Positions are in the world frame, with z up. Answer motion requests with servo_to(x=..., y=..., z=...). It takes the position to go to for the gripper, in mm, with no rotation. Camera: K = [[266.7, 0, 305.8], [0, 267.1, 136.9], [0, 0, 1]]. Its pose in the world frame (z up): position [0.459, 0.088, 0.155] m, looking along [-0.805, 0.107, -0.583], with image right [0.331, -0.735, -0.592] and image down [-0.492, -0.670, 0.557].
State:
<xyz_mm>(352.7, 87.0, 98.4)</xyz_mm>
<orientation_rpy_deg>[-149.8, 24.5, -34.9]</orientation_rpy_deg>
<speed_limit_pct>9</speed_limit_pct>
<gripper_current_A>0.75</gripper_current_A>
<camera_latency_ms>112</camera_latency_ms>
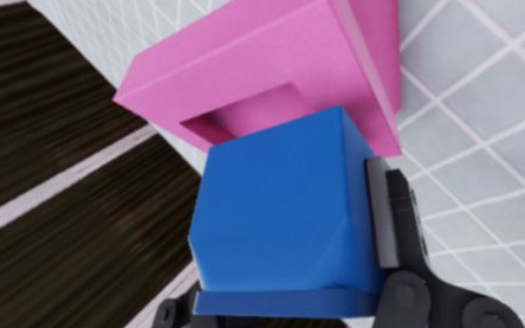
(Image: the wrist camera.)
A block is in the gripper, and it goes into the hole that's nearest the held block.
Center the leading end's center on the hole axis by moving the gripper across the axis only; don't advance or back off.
servo_to(x=336.4, y=98.8, z=107.6)
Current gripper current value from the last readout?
0.75 A
